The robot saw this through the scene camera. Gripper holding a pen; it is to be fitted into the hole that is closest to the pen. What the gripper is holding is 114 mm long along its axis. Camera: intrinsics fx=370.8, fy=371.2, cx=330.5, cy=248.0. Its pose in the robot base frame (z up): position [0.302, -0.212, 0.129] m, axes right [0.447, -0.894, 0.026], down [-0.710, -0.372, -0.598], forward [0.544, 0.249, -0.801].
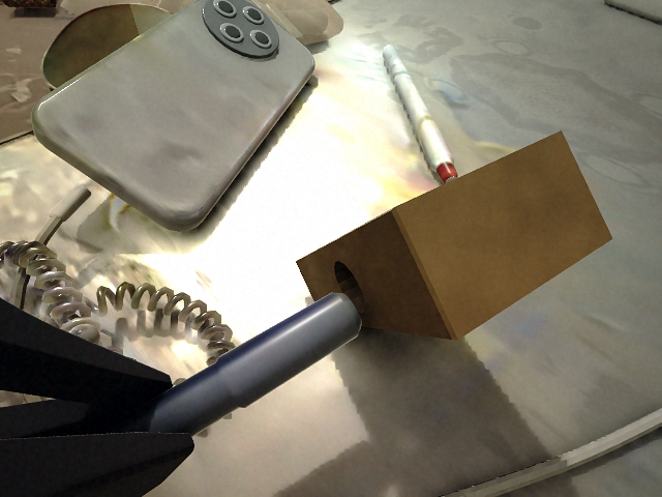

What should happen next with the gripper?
Tilt the pen's tail end 2° up in the image and 3° closer to the camera, pivoting on its leading end. Move the pen 5.6 mm up in the image. Then guide it straight in.
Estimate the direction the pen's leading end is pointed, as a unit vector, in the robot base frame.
[0.85, -0.52, 0.07]
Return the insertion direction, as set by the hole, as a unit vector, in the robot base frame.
[0.85, -0.53, 0.00]
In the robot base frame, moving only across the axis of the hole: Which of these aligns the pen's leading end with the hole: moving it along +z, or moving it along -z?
+z
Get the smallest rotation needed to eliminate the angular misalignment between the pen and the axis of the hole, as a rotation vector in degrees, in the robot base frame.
[2, 3, -1]
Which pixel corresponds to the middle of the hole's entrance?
(349, 287)
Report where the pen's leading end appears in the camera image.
(351, 309)
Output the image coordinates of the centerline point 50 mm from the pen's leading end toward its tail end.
(168, 420)
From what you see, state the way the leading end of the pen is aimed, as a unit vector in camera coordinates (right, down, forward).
[0.85, -0.45, 0.28]
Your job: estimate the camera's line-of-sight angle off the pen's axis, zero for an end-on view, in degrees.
75°
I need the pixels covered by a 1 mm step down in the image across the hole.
3.7
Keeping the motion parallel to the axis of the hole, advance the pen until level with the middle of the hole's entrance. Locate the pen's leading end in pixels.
(359, 305)
